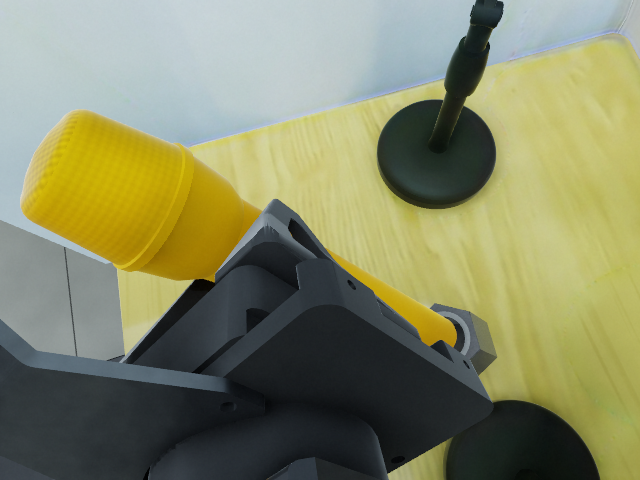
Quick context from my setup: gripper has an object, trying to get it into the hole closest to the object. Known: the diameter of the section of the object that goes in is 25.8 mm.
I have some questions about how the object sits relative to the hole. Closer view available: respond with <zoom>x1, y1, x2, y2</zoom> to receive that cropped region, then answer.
<zoom>390, 280, 490, 380</zoom>
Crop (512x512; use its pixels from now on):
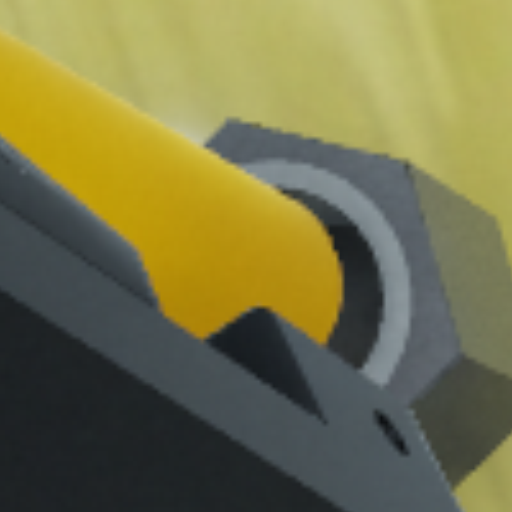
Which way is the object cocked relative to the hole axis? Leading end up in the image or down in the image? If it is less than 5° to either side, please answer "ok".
ok
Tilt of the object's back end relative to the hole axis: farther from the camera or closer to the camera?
Farther
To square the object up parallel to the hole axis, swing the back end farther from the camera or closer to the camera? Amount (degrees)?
Closer, 7°
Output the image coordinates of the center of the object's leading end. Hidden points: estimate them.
(259, 291)
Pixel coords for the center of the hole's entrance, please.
(271, 297)
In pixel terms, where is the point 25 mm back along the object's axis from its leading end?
(157, 245)
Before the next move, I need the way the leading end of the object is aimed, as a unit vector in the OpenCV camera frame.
[0.68, 0.37, 0.64]
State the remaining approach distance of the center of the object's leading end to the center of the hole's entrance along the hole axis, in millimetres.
3.5 mm
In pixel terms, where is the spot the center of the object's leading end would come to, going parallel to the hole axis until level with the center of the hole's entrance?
(270, 296)
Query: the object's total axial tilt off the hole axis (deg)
7°
